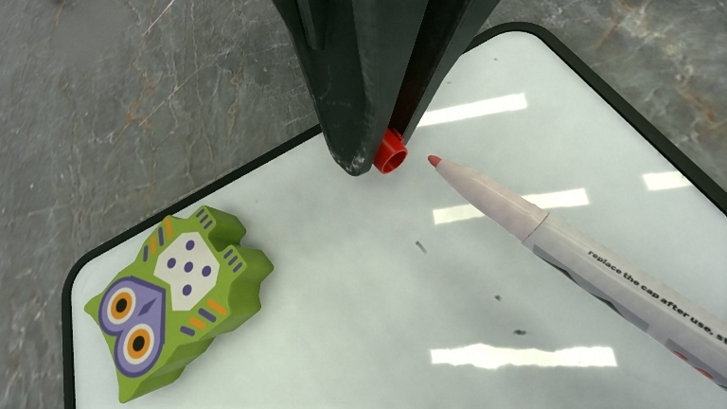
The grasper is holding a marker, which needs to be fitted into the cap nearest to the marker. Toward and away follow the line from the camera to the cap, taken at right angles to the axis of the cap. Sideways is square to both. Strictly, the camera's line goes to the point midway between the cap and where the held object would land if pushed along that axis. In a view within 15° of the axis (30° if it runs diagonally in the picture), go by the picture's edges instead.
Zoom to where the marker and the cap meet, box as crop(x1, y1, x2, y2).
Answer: crop(340, 80, 520, 260)
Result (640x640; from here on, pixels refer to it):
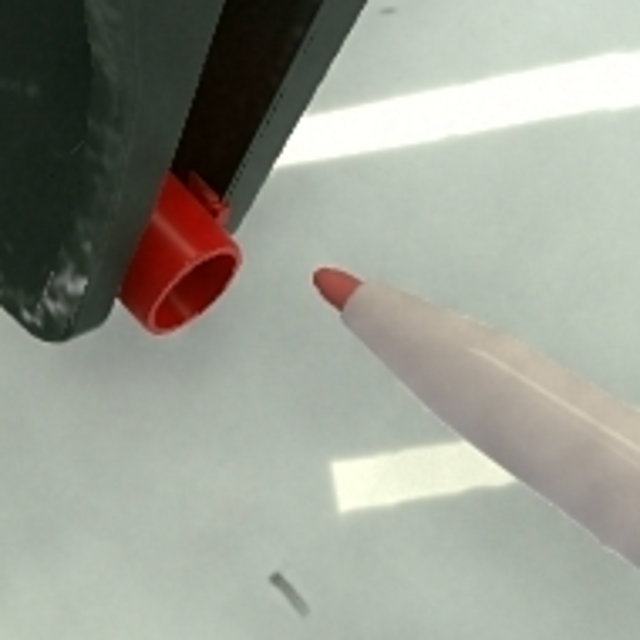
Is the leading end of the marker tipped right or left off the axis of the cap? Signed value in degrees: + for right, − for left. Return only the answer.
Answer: -10
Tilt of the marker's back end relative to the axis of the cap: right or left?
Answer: right
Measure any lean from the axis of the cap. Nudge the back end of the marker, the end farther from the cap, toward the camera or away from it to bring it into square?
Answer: Away from it
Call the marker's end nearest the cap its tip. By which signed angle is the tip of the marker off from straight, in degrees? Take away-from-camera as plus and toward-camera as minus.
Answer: +3°
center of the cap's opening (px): (194, 292)
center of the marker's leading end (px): (316, 273)
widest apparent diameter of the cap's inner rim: 105 px
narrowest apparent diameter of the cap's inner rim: 38 px
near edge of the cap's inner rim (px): (178, 279)
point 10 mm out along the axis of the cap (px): (271, 376)
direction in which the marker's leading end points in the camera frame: [-0.68, -0.61, 0.41]
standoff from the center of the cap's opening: 0.0054 m
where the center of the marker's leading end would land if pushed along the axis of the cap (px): (273, 229)
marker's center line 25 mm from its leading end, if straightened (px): (540, 501)
